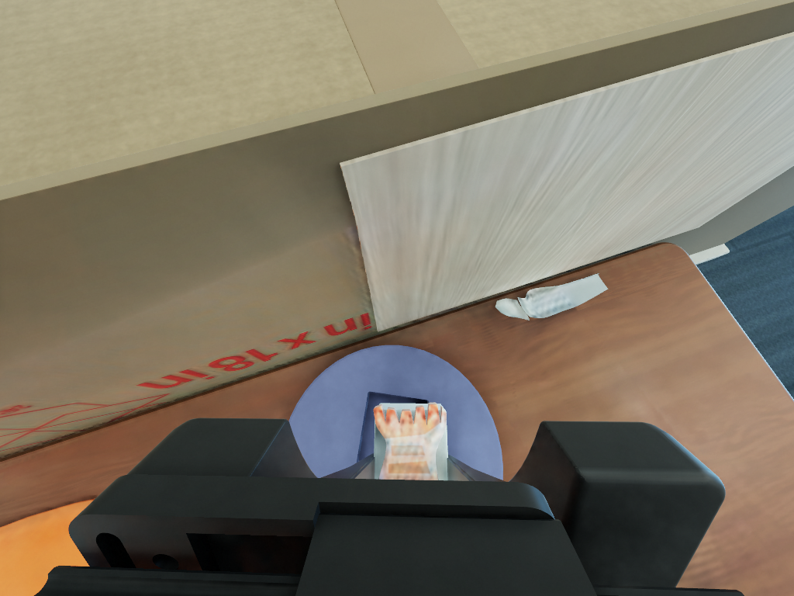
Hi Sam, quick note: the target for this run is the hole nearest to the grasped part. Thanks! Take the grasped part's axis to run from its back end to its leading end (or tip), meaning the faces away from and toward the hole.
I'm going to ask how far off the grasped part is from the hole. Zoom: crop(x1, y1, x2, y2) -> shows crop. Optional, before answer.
crop(250, 306, 540, 596)
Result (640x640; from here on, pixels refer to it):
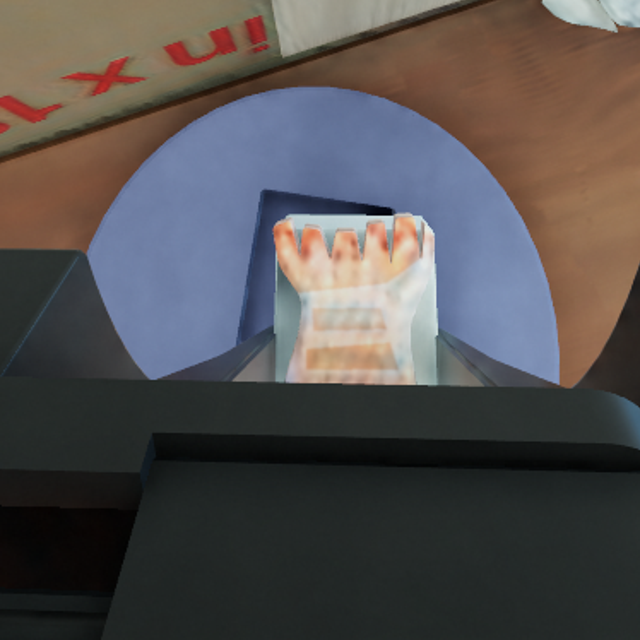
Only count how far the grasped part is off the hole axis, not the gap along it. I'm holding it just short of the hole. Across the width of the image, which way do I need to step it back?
To the left.
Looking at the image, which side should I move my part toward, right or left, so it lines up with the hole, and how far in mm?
Left, 11.7 mm
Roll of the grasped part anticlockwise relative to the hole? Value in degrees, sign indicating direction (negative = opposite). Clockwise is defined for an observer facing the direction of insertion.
8
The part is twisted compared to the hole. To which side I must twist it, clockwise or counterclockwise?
Clockwise
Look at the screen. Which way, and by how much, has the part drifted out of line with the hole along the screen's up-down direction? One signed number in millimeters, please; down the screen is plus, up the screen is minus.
+2.0 mm
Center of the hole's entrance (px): [310, 334]
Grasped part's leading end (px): [355, 355]
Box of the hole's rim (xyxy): [214, 188, 396, 502]
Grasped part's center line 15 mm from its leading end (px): [355, 380]
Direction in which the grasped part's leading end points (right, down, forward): [0.04, 0.23, 0.97]
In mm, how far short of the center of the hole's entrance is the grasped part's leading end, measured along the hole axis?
Can't tell exactly from nearly end-on: roughly 0 to 17 mm. A side view would help.
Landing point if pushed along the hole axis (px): [353, 342]
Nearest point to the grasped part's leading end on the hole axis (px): [309, 346]
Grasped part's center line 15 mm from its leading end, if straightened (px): [357, 374]
